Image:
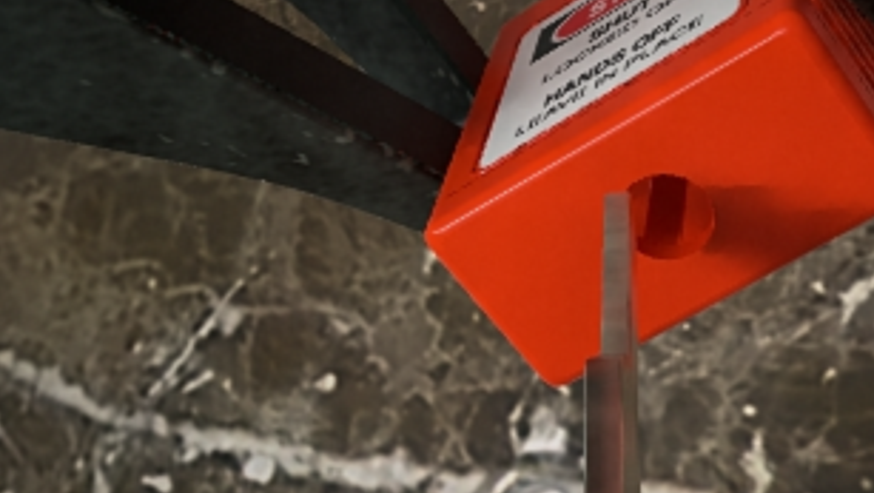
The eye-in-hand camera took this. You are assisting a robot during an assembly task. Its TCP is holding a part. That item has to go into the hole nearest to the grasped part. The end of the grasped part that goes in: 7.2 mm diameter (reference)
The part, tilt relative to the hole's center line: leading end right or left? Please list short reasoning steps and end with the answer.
Leading end at (621, 214)
30 mm back along its center line: (619, 430)
If it were straight, that would be at (583, 432)
The difference has a component of 35.3 px right
At about 14.81 px/mm, that's 35.3 / 14.81 = 2.4 mm
Its rear end leans asin(2.4 / 30) = 5° that way, so its leading end points left
Final answer: left
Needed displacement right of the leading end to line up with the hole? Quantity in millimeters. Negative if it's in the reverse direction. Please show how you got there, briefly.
Leading end at (621, 214), hole at (665, 217)
Gap along the axis ≈ 3.5 mm
Pushed straight in, it lands at (624, 194)
Its miss has a component of 43.8 px left
Scale that way ≈ 11.82 px/mm
Offset = 43.8 / 11.82 = 3.7 mm
Final answer: 3.7
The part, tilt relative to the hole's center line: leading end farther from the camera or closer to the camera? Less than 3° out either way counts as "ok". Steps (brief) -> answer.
Leading end at (621, 214)
30 mm back along its center line: (619, 430)
If it were straight, that would be at (583, 432)
The difference has a component of 6.6 px closer to the camera
At about 11.86 px/mm, that's 6.6 / 11.86 = 0.6 mm
Its rear end leans asin(0.6 / 30) = 1° that way, so its leading end points farther from the camera
Final answer: ok
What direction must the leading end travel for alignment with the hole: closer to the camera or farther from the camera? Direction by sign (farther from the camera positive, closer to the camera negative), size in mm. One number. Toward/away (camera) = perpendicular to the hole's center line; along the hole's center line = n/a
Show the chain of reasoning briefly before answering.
Leading end at (621, 214), hole at (665, 217)
Gap along the axis ≈ 3.5 mm
Pushed straight in, it lands at (624, 194)
Its miss has a component of 16.9 px closer to the camera
Scale that way ≈ 10.3 px/mm
Offset = 16.9 / 10.3 = 1.6 mm
Final answer: 1.6
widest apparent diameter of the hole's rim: 98 px
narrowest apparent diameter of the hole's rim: 85 px
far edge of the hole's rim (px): (658, 259)
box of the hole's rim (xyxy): [617, 173, 714, 259]
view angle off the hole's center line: 30°
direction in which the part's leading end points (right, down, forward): [-0.03, -0.52, 0.86]
